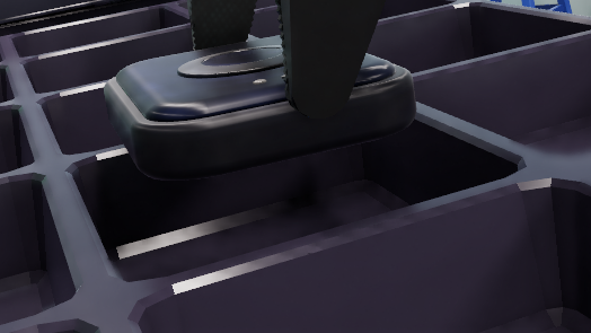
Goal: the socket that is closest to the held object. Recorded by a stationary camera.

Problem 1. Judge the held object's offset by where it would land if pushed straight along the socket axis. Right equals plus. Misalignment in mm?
-1.5 mm

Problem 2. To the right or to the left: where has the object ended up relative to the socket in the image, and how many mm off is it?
To the left, 1.5 mm

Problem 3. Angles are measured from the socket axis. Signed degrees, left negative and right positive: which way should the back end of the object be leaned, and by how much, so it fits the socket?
-1.7°

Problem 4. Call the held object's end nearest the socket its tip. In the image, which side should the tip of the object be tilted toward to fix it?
Right

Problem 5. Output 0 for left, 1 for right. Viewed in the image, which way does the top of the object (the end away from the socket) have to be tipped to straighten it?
0

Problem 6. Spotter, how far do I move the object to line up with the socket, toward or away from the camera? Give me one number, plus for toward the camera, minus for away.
-2.2 mm

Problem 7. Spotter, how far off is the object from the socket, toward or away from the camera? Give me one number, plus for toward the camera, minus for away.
+2.2 mm
